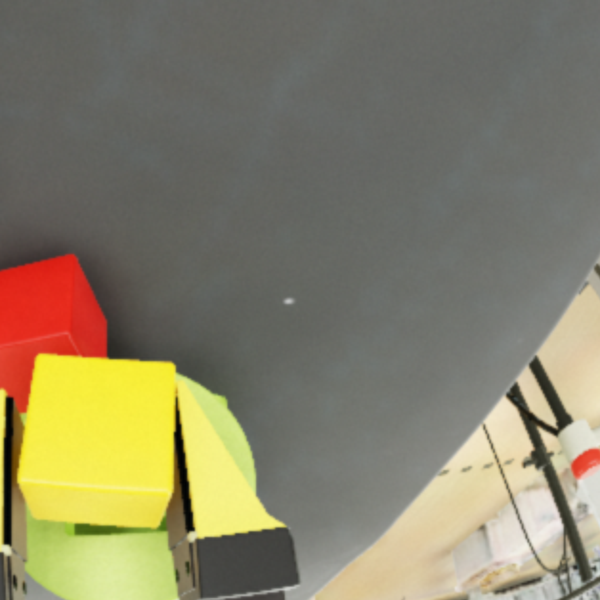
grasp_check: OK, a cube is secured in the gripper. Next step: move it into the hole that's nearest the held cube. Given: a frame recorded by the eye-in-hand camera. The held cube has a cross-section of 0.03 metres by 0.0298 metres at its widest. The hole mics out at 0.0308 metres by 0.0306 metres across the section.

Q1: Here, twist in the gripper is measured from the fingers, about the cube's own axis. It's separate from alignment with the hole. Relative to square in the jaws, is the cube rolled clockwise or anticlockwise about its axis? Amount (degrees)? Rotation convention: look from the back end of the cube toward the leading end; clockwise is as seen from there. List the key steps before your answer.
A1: Across its leading end, its midline runs from x=39, y=462 to x=161, y=471
Square in the fingers, that would run from x=38, y=467 to x=161, y=465
So it's rolled about 6° clockwise
=> clockwise, 6°

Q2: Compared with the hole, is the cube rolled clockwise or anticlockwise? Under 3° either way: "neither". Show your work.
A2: Across its leading end, its midline runs from x=39, y=462 to x=161, y=471
Matched to the hole, that would run from x=38, y=467 to x=161, y=465
So it's rolled about 6° clockwise
=> clockwise

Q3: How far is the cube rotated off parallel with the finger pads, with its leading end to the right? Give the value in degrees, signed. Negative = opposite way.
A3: 0

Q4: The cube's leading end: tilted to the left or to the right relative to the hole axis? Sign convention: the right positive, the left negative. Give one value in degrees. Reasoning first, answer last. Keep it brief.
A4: Leading end at x=100, y=467
30 mm back along its center line: x=100, y=420
If it were straight, that would be at x=83, y=425
The difference has a component of 17.1 px to the right
At about 4.99 px/mm, that's 17.1 / 4.99 = 3.4 mm
Its back end leans asin(3.4 / 30) = 7° that way, so its leading end points to the left
=> -7

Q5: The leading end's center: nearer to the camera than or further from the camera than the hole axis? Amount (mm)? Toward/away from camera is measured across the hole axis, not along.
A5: nearer, 0.1 mm

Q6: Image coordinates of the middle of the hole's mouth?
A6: x=121, y=480

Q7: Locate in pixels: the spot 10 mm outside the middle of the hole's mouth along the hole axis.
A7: x=118, y=469

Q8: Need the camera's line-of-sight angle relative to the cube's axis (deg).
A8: 19°

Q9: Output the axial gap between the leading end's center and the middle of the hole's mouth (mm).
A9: 17.2 mm

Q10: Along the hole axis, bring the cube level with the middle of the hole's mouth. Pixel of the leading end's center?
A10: x=107, y=485

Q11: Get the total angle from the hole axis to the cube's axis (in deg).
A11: 7°
